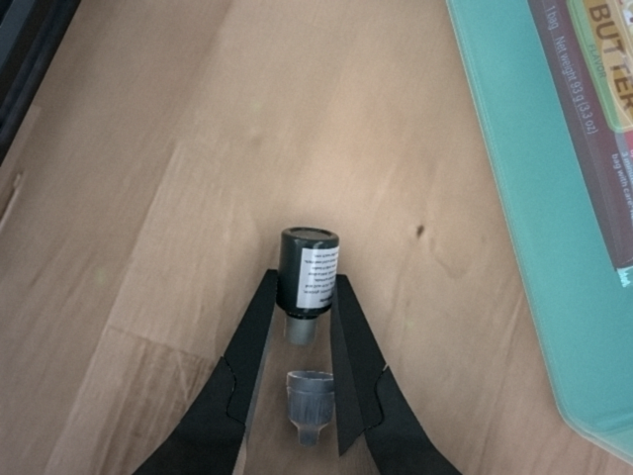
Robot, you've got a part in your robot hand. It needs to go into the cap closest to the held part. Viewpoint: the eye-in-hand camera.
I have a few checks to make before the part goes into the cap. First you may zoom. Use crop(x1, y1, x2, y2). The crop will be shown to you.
crop(210, 230, 430, 450)
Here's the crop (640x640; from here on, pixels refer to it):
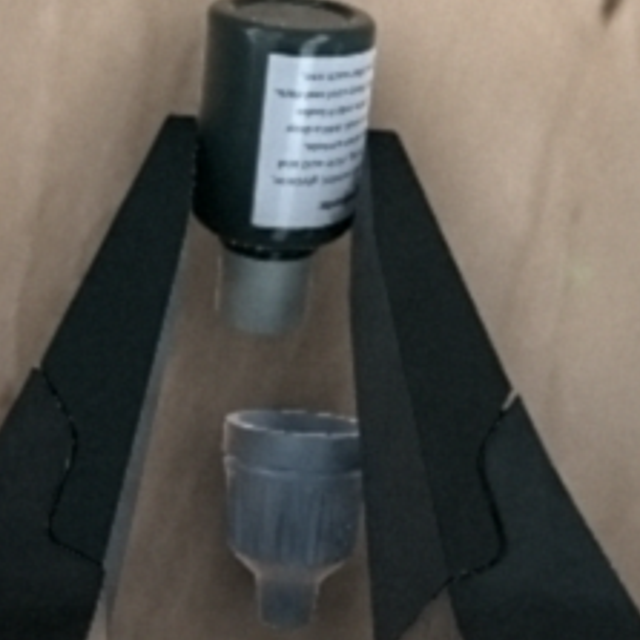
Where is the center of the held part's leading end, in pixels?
(261, 311)
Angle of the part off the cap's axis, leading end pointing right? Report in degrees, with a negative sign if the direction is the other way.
-2
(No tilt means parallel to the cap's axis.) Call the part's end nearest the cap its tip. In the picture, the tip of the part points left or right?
left
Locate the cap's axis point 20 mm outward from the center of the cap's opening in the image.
(314, 245)
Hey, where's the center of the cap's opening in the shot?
(300, 422)
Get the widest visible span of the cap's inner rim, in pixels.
127 px
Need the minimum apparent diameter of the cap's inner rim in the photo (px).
21 px
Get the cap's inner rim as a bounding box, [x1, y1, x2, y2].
[237, 411, 363, 434]
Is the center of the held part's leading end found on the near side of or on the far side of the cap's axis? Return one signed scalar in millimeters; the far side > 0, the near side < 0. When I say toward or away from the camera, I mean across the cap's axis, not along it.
0.0
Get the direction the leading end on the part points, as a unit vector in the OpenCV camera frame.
[-0.10, 0.96, 0.24]
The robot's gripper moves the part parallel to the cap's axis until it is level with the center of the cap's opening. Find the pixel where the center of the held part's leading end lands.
(252, 419)
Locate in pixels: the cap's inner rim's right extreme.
(363, 427)
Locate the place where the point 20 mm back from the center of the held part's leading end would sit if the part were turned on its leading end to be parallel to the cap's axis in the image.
(275, 137)
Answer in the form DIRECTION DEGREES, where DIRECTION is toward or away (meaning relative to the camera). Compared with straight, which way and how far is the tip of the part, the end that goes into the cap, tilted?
away 22
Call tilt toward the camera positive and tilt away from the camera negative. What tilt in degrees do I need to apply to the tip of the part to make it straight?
+22°
